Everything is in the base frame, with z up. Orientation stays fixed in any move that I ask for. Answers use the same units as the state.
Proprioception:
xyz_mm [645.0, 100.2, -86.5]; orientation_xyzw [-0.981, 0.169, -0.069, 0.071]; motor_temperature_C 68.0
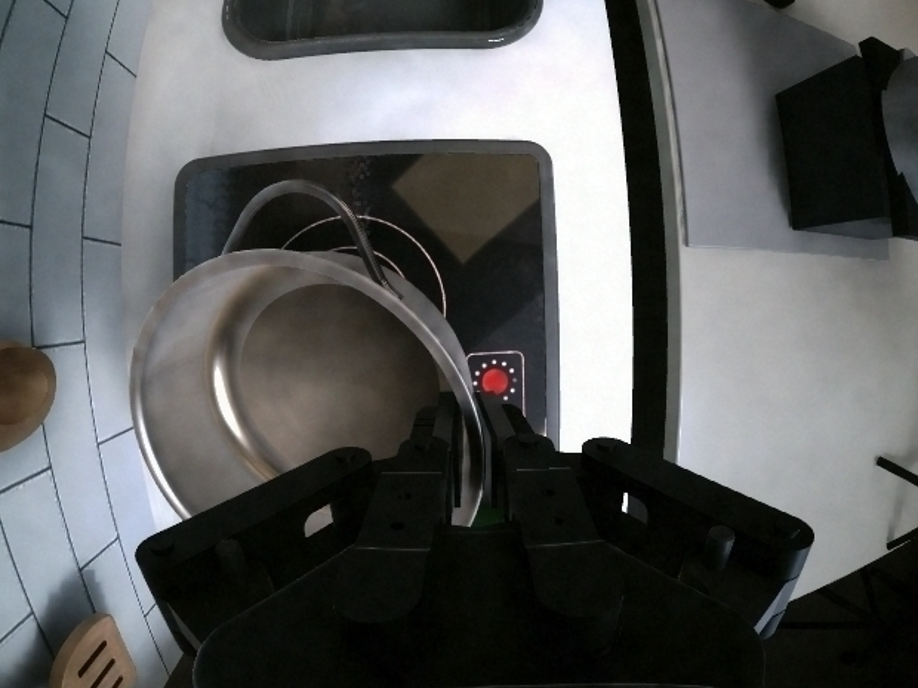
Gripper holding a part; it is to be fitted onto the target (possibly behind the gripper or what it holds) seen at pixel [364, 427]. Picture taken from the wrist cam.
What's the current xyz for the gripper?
[645.0, 100.2, -86.5]
